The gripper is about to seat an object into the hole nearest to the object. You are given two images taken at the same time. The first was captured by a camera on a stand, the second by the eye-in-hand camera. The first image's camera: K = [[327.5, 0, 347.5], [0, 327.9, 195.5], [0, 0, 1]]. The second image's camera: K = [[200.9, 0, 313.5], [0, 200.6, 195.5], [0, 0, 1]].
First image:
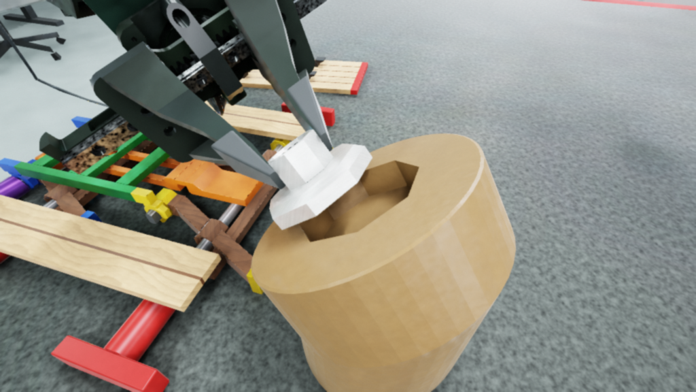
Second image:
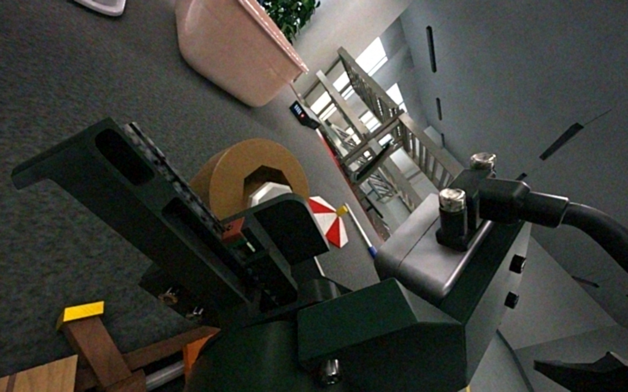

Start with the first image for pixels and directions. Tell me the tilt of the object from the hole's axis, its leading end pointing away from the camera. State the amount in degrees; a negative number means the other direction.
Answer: -3
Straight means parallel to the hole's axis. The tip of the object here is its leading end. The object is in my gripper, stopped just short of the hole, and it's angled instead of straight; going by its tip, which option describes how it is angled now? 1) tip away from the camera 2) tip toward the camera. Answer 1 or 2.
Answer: 2
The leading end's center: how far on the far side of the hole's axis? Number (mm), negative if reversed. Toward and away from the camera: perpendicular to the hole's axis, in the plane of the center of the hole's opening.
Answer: 10
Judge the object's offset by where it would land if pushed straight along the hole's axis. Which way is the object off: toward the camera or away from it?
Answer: Away from the camera, 10 mm.
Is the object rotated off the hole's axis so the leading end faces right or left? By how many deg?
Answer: 6° right
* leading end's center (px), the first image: (323,189)
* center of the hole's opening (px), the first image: (356,197)
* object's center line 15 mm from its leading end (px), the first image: (301,161)
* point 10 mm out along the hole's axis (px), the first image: (344,176)
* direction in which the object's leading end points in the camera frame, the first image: [0.57, 0.76, 0.31]
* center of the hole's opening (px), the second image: (270,195)
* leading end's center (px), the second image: (271,211)
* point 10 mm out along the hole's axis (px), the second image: (276,195)
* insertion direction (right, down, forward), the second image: [-0.73, 0.05, 0.68]
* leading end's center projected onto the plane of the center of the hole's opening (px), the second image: (267,211)
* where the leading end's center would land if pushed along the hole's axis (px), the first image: (331,202)
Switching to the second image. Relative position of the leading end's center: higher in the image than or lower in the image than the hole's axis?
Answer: lower
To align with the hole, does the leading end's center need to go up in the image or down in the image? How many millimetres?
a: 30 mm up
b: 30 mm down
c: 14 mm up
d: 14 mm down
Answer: c
